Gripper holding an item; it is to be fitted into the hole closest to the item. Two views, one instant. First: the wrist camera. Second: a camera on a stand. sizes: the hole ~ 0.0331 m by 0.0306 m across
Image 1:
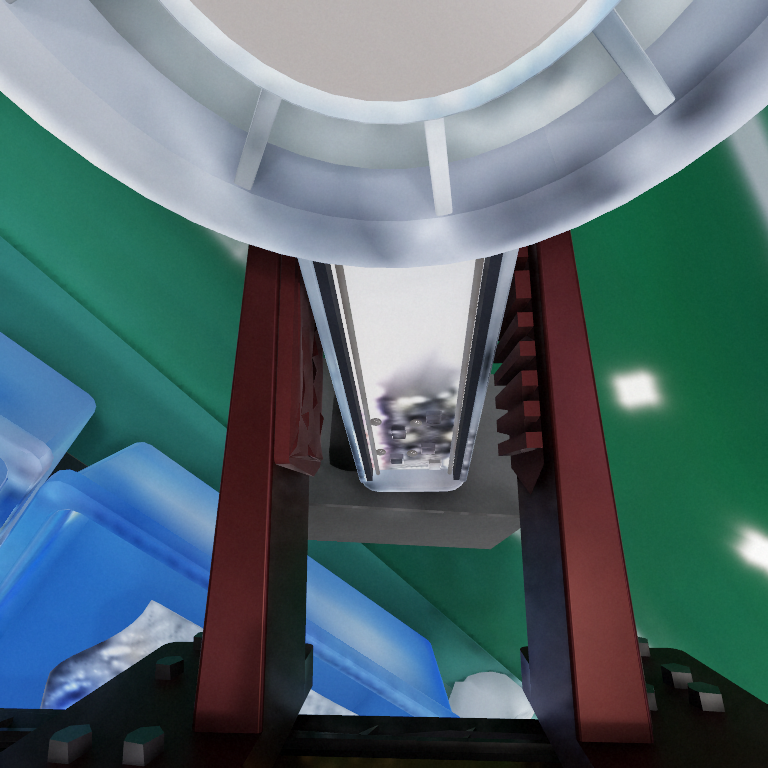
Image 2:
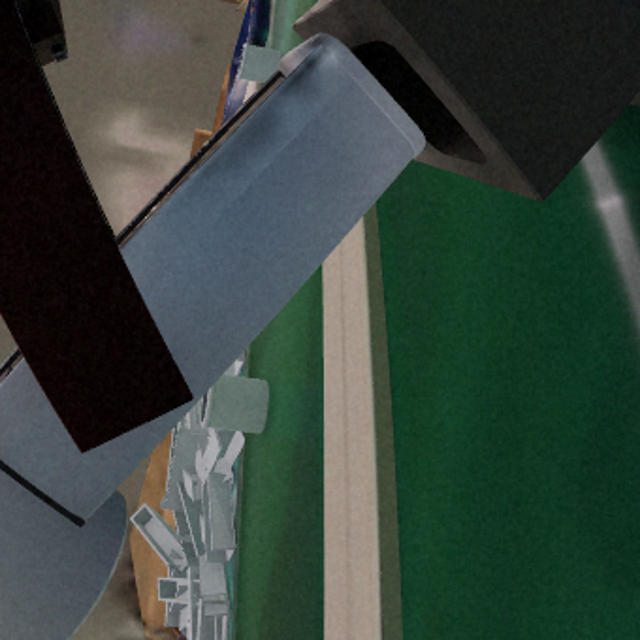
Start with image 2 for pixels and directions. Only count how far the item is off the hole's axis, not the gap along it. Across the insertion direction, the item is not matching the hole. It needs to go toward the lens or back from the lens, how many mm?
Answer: Toward the lens, 7 mm.
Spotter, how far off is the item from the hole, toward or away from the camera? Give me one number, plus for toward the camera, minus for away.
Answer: -7 mm
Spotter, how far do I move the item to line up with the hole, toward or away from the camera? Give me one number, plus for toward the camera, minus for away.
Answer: +7 mm
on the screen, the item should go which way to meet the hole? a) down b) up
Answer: a
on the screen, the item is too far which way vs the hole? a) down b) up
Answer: b
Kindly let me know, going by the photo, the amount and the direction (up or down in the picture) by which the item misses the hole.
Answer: Up, 10 mm
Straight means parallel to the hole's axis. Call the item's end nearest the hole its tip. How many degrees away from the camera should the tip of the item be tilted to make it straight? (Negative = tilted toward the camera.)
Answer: -11.8°
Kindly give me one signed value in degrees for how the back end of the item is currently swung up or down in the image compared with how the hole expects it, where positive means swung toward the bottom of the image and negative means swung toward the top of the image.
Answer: +3.1°
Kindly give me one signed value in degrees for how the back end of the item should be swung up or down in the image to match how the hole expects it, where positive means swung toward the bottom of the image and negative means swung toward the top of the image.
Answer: -3.1°
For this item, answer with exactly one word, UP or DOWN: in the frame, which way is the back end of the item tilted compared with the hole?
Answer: DOWN
